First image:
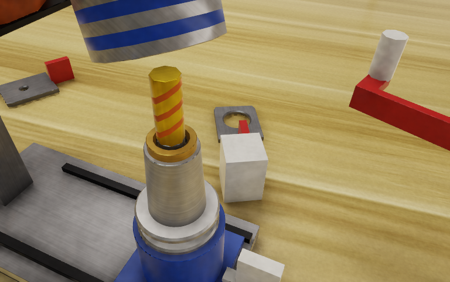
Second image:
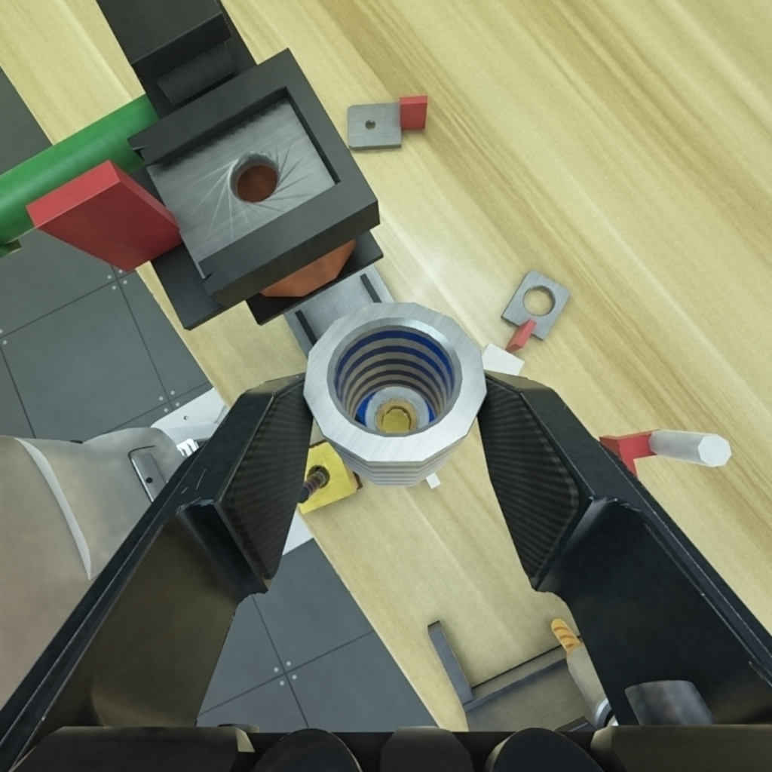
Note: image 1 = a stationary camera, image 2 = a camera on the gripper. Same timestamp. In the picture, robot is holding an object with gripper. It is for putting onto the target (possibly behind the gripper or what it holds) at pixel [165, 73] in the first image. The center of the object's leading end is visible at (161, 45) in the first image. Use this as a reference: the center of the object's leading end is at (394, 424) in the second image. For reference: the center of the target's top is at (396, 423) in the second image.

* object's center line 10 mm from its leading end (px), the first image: (153, 15)
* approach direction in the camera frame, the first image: [-0.03, 0.75, 0.66]
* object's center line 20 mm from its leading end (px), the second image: (394, 406)
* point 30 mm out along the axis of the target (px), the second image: (395, 429)
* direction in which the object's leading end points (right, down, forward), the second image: [0.03, 0.43, 0.90]
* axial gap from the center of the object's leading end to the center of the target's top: 10.9 mm
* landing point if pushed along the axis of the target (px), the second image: (394, 423)
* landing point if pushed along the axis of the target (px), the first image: (163, 73)
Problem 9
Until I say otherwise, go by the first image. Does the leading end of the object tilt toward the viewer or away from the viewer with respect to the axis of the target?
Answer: toward
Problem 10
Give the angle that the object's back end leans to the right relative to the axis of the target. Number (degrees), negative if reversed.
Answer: -9
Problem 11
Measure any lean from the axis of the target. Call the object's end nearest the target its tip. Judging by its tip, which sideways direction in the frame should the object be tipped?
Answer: Left
